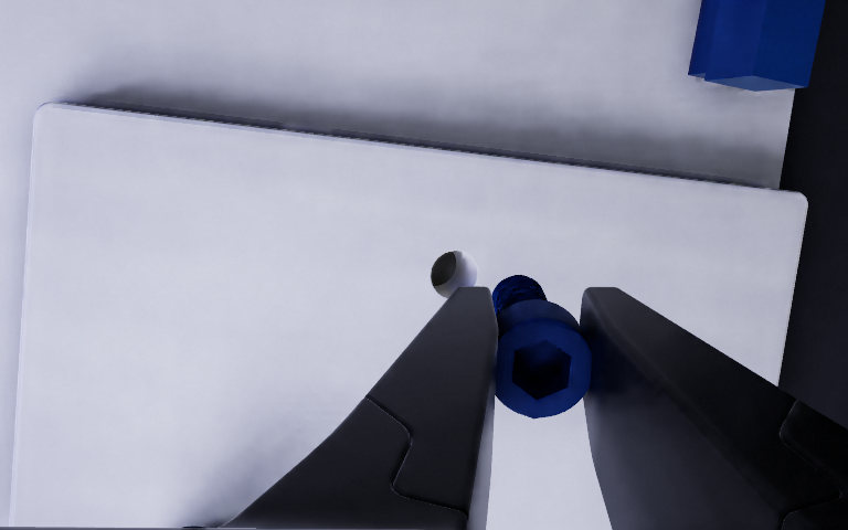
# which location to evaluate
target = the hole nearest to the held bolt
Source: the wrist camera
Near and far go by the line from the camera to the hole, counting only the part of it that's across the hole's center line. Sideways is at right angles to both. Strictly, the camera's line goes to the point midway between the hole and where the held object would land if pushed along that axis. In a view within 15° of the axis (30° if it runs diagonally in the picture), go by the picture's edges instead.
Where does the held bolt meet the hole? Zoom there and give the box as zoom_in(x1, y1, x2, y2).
zoom_in(330, 120, 670, 460)
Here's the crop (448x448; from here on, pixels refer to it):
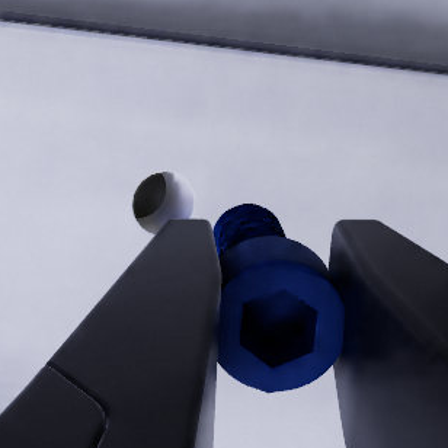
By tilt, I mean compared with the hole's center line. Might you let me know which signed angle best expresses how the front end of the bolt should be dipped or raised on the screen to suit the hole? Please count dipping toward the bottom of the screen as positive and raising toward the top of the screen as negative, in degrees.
+12°
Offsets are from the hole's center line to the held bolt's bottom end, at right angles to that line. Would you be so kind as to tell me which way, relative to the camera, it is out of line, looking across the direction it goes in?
Toward the camera
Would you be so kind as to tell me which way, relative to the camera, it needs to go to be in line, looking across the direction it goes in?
Away from the camera
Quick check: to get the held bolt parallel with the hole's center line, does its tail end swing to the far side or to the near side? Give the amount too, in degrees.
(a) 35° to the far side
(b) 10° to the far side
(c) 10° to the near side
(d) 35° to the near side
b
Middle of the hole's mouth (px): [163, 203]
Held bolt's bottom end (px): [246, 236]
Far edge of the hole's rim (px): [190, 217]
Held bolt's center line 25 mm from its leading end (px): [273, 314]
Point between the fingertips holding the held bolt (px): [254, 270]
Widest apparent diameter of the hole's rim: 63 px
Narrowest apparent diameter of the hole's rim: 59 px
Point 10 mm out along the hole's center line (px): [184, 215]
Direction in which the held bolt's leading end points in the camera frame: [0.01, -0.25, 0.97]
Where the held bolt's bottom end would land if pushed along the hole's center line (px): [159, 191]
